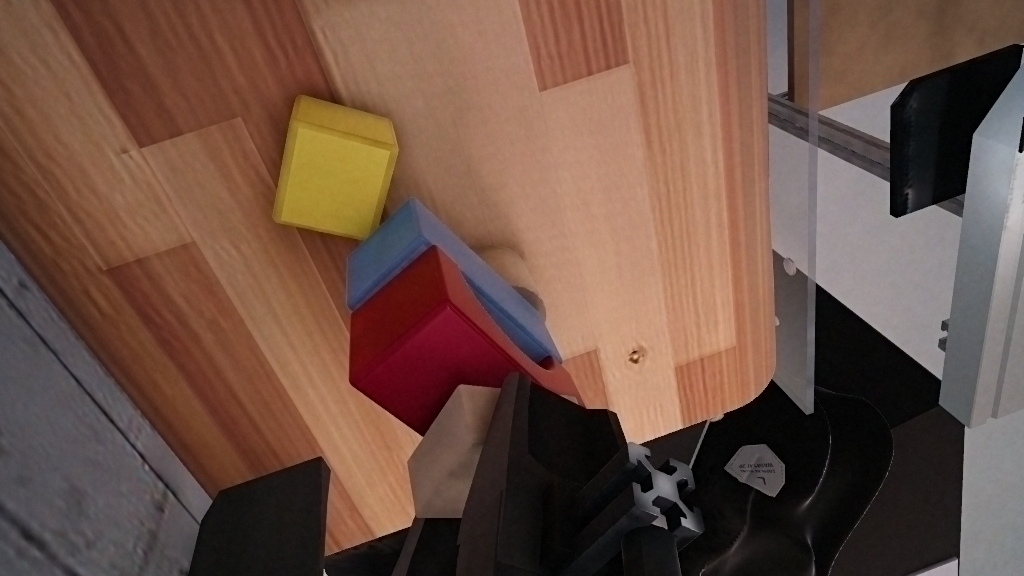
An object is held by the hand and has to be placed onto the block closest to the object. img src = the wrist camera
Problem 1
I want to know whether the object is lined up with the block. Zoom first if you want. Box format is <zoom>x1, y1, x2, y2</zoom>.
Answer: <zoom>250, 126, 700, 576</zoom>
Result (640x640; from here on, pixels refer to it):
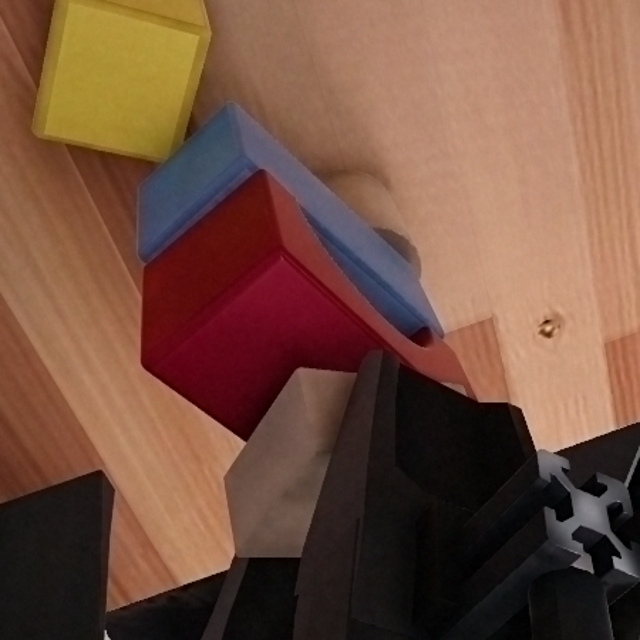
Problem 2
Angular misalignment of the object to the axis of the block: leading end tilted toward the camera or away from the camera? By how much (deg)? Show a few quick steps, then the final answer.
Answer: If it were straight, the object would be seen about 44° from end-on
It's seen about 59° from end-on
Its back end leans 59 - 44 = 15° away from the camera, so its leading end points toward the camera
Answer: toward, 15°
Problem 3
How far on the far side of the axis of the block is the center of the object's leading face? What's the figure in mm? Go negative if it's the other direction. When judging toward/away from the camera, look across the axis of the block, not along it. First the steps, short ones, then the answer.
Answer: Leading end at x=342, y=430, block at x=336, y=412
Gap along the axis ≈ 6.0 mm
Pushed straight on, it lands at x=335, y=405
Its miss has a component of 7.1 px toward the camera
Scale that way ≈ 4.56 px/mm
Offset = 7.1 / 4.56 = 1.6 mm
Answer: -1.6
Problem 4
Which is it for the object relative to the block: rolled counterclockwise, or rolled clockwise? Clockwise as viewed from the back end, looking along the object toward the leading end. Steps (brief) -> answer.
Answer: Across its leading end, its midline runs from x=256, y=424 to x=420, y=435
Matched to the block, that would run from x=284, y=398 to x=392, y=457
So it's rolled about 27° counterclockwise
Answer: counterclockwise
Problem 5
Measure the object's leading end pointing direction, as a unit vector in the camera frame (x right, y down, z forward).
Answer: [-0.26, -0.70, 0.67]
